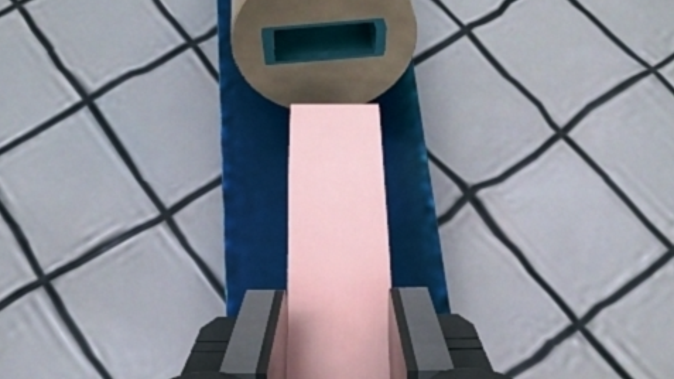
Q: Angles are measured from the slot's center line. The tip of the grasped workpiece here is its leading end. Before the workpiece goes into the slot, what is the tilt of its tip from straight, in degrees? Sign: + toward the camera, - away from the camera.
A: +16.2°

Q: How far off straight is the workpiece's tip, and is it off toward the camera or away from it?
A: 16.2°, toward the camera

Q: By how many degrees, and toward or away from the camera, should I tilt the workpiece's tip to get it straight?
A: 16.2 degrees, away from the camera.

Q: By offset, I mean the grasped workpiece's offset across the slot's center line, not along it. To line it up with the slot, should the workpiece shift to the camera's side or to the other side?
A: the camera's side

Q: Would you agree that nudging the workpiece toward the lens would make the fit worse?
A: No

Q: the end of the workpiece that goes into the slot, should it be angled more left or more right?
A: left

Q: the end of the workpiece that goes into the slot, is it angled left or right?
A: right

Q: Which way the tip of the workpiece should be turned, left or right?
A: It should be turned to the left.
